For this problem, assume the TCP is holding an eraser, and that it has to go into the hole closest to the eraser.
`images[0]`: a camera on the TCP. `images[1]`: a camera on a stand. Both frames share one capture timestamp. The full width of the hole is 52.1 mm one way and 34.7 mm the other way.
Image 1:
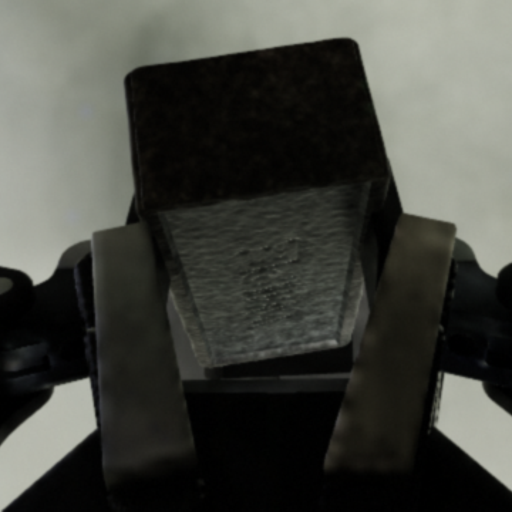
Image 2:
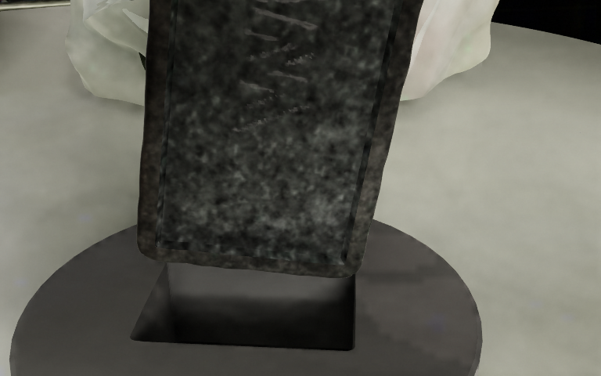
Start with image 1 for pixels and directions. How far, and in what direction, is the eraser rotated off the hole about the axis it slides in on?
8 degrees counterclockwise

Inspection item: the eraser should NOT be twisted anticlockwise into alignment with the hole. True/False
True

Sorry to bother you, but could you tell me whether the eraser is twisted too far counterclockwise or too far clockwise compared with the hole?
Counterclockwise

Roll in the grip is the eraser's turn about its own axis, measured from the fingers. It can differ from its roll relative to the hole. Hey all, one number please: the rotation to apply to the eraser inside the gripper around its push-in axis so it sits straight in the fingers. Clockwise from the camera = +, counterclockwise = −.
8°

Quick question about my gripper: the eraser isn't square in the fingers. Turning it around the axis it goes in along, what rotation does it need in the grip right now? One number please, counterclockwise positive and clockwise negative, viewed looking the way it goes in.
-8°

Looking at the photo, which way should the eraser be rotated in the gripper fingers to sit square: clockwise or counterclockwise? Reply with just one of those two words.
clockwise

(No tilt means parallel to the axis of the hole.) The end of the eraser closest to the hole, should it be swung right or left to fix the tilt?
It should be swung right.
